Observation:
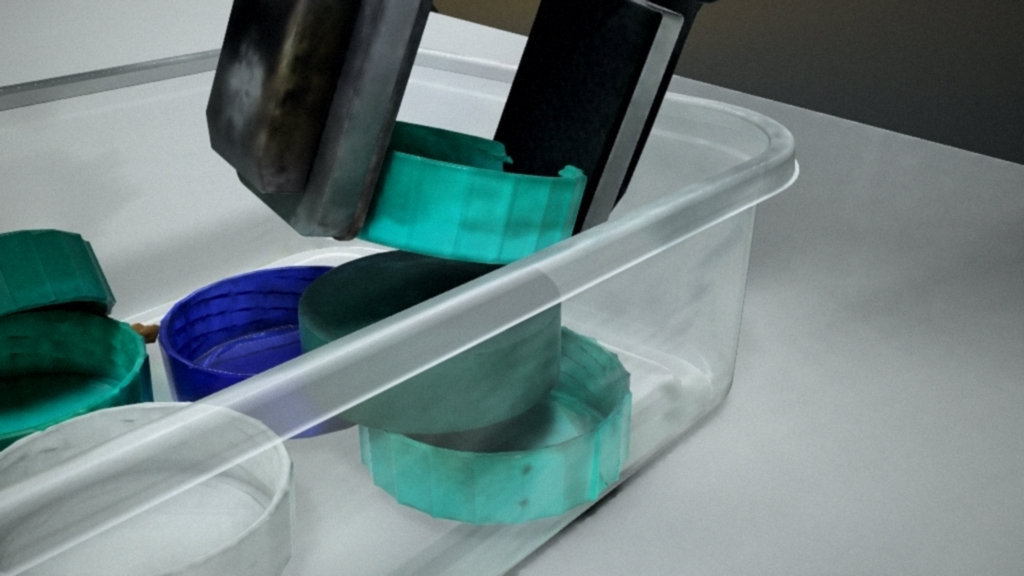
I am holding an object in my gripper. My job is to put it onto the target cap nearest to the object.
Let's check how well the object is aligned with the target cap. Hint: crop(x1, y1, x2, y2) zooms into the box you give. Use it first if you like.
crop(210, 90, 640, 520)
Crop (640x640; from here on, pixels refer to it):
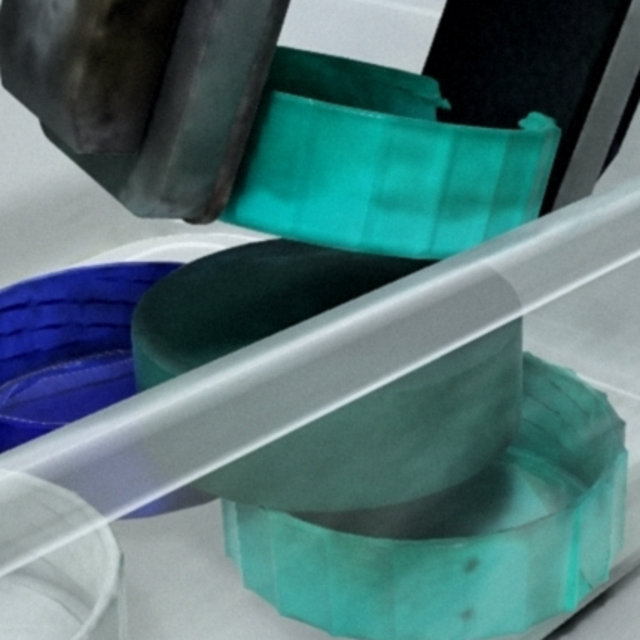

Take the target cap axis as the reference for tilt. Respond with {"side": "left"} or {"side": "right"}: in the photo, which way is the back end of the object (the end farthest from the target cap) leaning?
{"side": "right"}

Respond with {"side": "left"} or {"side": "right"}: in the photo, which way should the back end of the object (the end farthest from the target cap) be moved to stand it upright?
{"side": "left"}

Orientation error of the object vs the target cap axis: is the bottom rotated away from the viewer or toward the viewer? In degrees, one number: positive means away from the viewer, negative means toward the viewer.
-10

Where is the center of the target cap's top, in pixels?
(328, 307)

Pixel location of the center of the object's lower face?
(320, 205)

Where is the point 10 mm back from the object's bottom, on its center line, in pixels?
(341, 100)

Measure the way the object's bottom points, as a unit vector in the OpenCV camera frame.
[-0.20, 0.95, 0.22]

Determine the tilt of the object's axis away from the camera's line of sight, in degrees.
79 degrees

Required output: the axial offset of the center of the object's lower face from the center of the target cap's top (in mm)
10.7 mm

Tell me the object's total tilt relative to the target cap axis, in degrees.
16 degrees
